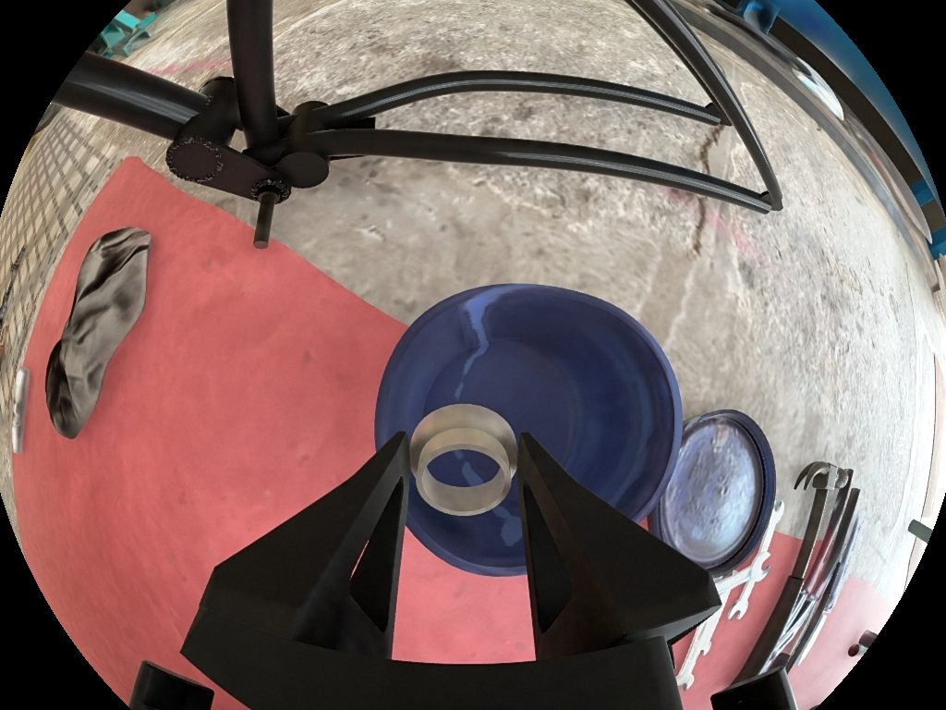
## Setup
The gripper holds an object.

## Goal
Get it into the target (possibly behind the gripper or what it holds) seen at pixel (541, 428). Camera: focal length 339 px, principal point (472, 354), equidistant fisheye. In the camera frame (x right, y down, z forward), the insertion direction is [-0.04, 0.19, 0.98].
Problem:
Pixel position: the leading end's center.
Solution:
(463, 450)
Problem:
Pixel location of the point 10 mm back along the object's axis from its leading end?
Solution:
(463, 467)
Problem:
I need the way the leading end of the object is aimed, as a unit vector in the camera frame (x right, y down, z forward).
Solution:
[-0.02, -0.32, 0.95]
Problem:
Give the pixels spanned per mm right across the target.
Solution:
2.3
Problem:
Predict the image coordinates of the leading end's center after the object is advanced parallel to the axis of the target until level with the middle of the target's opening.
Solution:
(463, 446)
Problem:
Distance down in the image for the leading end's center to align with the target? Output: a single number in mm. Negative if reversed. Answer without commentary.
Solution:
-7
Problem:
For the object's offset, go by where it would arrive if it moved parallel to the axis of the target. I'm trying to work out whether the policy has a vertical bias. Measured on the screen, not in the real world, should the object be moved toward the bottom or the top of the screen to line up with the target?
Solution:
Top
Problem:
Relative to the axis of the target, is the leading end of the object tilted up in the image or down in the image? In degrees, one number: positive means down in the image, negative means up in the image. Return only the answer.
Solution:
-30
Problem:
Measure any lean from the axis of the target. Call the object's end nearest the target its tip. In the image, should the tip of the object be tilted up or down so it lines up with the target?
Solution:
down
